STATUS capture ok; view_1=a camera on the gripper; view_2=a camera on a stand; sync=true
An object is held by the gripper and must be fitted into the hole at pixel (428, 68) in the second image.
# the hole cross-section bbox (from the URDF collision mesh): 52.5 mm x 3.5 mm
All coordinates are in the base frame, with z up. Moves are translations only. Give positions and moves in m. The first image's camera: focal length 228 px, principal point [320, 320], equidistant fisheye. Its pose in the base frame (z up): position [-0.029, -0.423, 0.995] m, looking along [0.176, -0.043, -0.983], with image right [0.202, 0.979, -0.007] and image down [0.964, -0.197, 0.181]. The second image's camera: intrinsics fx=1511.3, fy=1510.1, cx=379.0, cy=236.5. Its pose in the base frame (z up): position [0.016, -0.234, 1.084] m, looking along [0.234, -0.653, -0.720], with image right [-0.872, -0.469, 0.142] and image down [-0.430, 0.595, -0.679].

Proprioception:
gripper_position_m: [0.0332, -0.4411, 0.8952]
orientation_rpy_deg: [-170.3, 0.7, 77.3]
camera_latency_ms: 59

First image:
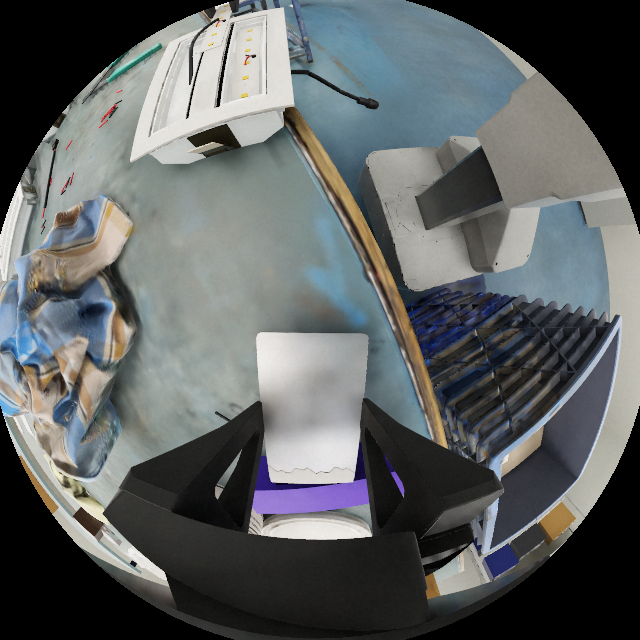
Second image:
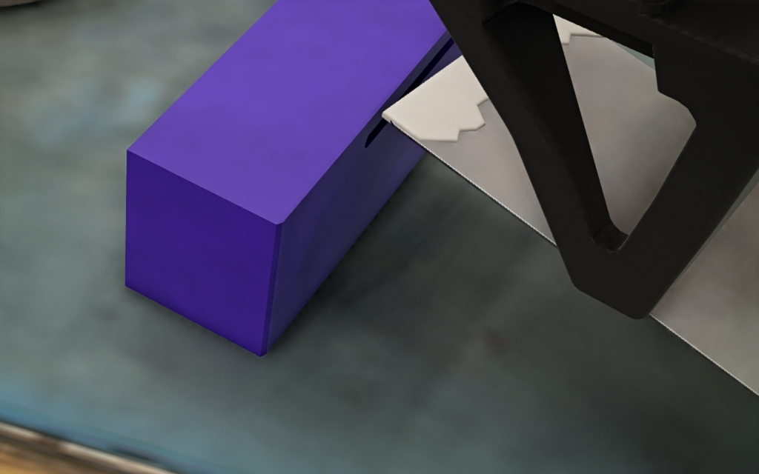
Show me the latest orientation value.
[-170.3, 0.7, 77.3]
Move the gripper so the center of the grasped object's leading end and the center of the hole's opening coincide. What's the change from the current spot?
[0.0071, -0.0005, -0.0080]
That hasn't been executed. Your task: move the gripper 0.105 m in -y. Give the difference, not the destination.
[0.0000, -0.1050, 0.0000]
